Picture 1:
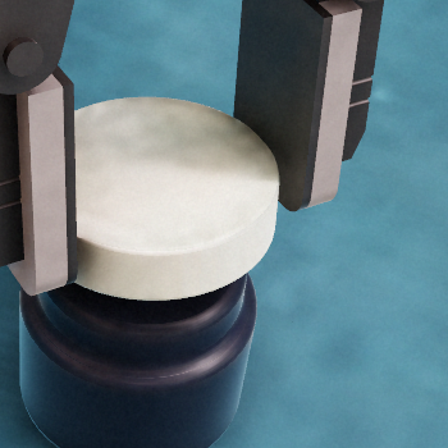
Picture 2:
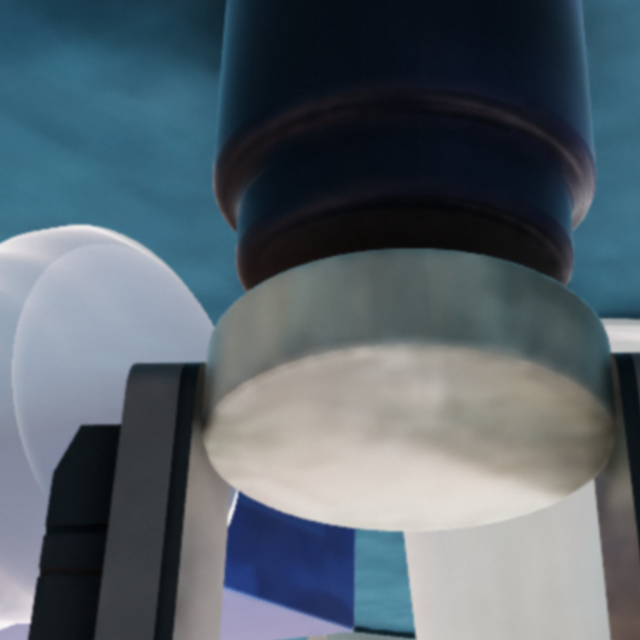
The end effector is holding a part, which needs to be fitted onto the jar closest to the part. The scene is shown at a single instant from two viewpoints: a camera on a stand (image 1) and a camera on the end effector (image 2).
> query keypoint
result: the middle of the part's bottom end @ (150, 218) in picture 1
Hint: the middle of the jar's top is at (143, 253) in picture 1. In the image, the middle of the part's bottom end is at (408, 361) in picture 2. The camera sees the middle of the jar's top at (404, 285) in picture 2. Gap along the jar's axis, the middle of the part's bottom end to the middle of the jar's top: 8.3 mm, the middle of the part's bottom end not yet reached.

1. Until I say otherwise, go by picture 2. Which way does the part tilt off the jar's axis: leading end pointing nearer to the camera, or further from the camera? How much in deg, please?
6.6° further

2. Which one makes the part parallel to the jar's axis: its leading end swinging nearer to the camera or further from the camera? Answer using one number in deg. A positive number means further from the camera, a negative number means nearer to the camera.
-6.6

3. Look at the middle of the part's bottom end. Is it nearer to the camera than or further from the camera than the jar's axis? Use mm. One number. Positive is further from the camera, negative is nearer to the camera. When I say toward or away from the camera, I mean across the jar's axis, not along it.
0.4
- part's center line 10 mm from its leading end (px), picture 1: (152, 169)
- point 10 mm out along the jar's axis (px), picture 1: (148, 210)
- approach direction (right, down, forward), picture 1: [-0.10, 0.68, 0.73]
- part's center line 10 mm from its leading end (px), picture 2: (408, 450)
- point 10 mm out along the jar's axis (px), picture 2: (404, 374)
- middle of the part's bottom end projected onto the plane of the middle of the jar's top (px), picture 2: (407, 286)
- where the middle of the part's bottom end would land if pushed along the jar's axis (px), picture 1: (146, 254)
